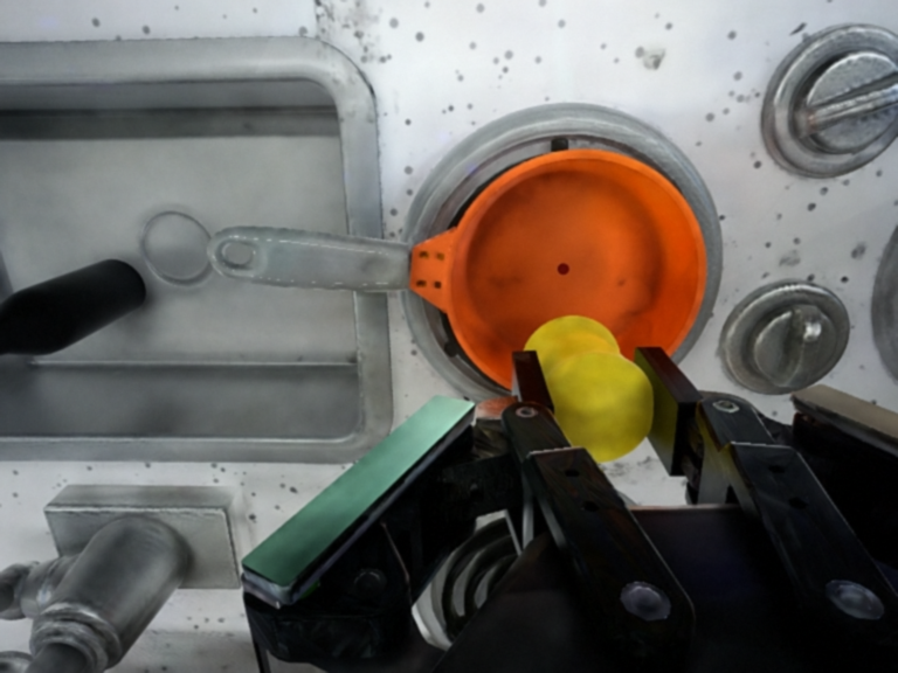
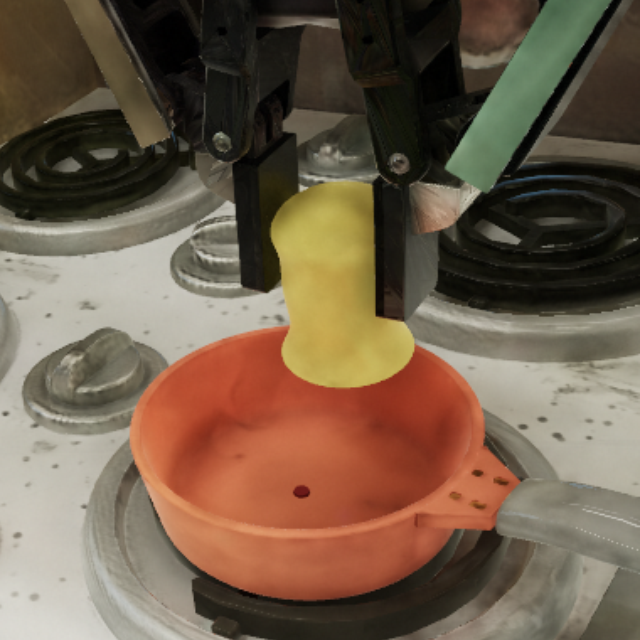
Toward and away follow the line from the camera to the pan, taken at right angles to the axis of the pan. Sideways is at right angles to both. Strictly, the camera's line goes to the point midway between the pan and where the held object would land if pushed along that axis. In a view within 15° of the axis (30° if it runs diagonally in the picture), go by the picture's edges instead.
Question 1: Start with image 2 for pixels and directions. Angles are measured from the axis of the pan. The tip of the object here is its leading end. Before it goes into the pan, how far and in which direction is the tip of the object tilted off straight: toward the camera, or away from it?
4.5° away from the camera
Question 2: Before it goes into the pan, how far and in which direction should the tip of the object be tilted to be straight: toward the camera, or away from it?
4.5° toward the camera
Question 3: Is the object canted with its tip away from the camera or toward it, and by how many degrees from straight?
Tip away from the camera, 4.5°
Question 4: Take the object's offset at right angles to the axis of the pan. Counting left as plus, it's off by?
-13.2 mm
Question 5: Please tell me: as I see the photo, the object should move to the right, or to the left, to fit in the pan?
To the left
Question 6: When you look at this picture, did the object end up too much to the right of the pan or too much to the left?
right
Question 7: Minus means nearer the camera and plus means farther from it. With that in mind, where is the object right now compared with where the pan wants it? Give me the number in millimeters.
+22.7 mm
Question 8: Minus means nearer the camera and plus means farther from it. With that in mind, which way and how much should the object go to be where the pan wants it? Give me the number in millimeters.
-22.7 mm
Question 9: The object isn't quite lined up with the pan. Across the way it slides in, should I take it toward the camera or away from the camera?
toward
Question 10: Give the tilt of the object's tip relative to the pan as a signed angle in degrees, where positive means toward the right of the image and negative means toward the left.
+1.8°
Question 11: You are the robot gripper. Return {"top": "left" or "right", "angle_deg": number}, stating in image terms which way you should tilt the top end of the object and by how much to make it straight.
{"top": "right", "angle_deg": 1.8}
